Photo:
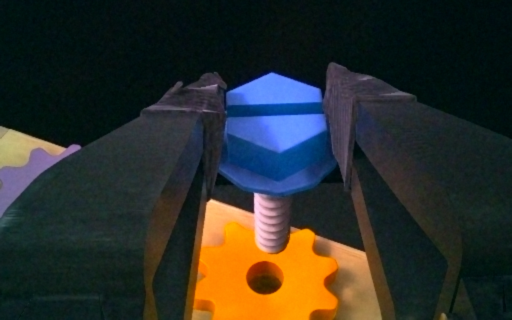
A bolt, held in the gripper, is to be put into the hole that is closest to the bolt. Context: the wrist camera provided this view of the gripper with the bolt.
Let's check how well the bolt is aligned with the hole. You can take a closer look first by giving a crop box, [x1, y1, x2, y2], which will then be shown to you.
[180, 120, 380, 320]
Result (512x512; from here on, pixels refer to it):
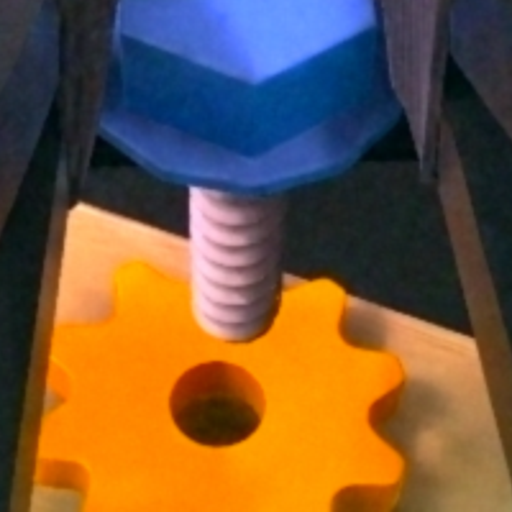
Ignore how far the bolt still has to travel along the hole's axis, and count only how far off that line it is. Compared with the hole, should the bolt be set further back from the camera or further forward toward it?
Further back
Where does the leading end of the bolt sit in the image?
(236,305)
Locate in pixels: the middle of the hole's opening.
(217,402)
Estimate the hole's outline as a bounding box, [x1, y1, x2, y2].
[170, 361, 265, 446]
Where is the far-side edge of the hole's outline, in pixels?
(219,360)
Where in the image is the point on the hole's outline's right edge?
(266,405)
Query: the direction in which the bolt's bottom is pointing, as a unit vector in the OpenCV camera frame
[0.01, 0.64, 0.77]
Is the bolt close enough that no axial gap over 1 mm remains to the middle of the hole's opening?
No
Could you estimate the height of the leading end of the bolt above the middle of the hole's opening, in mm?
30.5 mm
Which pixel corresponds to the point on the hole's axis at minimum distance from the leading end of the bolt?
(222,283)
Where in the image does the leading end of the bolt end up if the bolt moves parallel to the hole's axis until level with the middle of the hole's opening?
(230,424)
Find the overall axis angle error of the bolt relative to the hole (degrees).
1°
